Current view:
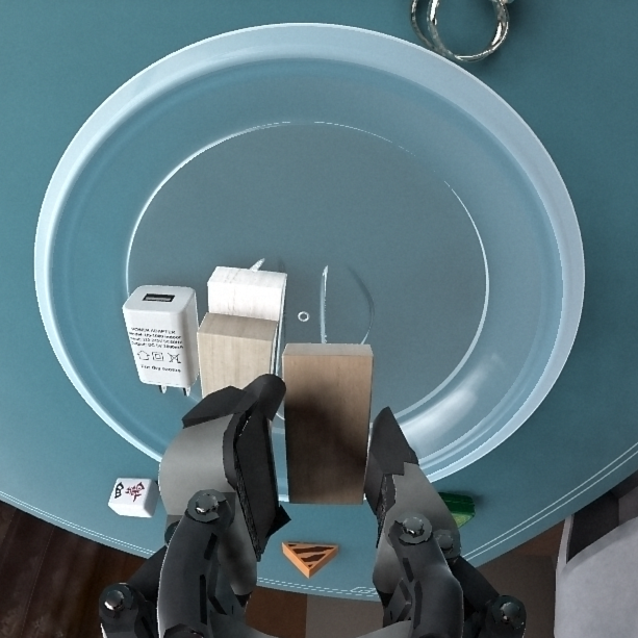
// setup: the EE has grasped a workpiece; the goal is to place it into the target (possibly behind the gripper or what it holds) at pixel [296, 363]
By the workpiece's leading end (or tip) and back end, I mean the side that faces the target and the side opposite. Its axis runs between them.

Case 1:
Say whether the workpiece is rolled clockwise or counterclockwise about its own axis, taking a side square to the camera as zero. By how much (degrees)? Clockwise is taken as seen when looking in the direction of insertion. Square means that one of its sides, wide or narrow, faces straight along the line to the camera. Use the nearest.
1° counterclockwise
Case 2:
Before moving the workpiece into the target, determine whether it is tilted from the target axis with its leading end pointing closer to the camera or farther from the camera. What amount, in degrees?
22° farther
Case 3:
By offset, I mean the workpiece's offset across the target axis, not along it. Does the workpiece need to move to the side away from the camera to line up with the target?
No
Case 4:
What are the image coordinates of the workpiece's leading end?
[327, 419]
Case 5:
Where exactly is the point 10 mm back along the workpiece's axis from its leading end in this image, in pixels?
[327, 432]
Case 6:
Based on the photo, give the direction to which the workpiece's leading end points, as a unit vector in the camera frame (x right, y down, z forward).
[0.02, -0.41, 0.91]
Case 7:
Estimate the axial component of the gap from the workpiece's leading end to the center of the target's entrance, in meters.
0.0160
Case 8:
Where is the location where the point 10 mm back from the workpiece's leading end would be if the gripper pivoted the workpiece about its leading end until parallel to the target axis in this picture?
[326, 440]
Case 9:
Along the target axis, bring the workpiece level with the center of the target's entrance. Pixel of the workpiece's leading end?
[328, 390]
